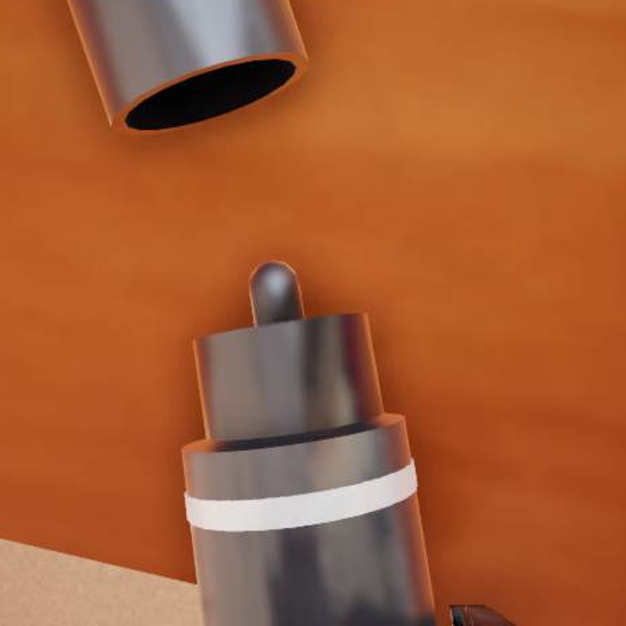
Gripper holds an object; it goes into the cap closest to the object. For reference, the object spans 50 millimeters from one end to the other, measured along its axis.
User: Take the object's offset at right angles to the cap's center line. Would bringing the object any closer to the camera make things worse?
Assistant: Yes
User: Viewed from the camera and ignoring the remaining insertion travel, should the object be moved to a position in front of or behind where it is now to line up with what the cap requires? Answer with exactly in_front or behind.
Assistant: behind
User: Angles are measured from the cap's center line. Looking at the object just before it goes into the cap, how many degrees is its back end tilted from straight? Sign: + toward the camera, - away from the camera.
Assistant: +9°
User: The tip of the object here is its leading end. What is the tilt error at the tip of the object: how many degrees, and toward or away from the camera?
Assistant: 9° away from the camera
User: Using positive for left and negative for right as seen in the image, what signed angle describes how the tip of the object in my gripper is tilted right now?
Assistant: -11°
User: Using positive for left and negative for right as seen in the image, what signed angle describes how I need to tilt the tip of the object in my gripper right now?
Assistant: 11°
